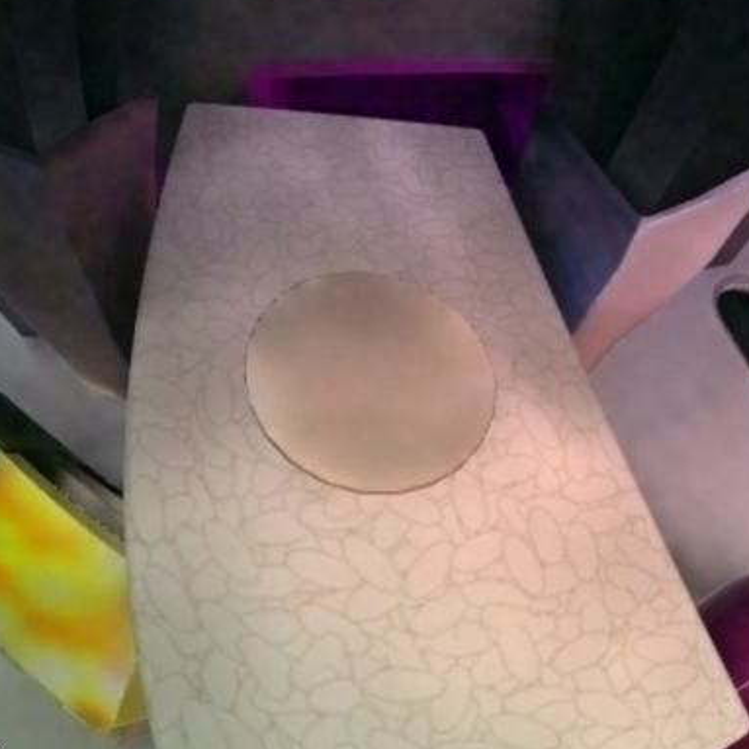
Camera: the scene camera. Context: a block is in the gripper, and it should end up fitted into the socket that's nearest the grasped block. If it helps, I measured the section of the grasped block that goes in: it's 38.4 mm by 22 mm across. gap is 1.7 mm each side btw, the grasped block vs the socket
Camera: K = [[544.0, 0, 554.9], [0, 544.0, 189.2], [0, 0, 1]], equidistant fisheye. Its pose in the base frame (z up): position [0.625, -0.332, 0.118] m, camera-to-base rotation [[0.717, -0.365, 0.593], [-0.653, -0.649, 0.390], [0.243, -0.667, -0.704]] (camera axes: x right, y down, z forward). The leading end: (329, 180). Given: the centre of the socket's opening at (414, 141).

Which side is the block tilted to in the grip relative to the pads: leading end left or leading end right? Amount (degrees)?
Left, 1 degree
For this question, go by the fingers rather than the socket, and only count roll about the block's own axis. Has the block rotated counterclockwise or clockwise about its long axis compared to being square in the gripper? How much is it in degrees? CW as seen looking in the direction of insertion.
Clockwise, 1 degree
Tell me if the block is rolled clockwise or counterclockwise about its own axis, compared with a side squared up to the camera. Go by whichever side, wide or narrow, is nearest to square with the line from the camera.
Clockwise
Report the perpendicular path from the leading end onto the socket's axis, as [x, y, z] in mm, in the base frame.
[11.9, -5.3, -2.6]
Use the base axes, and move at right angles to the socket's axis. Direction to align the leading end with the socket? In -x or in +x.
+x
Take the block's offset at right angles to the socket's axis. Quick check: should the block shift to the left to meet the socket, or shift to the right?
It should shift to the right.
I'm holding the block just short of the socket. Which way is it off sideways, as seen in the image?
Left.
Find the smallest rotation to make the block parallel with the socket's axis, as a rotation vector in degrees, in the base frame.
[6, -3, -1]
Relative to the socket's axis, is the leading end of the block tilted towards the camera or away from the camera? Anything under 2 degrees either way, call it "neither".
Away
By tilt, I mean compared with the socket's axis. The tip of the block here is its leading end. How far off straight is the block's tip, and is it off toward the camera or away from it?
6°, away from the camera
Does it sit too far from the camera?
No.
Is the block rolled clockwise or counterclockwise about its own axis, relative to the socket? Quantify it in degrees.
Clockwise, 10 degrees
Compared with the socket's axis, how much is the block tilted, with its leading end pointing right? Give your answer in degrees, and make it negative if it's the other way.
-1
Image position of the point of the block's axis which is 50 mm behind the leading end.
(395, 584)
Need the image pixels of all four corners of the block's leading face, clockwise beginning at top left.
(186, 98), (485, 126), (443, 241), (193, 231)
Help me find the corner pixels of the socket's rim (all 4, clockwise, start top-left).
(268, 78), (561, 73), (525, 188), (286, 204)
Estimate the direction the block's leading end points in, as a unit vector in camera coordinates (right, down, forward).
[-0.34, -0.66, 0.67]
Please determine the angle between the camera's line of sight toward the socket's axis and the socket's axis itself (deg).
44 degrees
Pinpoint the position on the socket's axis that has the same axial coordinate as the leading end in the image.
(422, 186)
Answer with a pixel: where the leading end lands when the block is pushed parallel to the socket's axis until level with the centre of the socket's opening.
(327, 132)
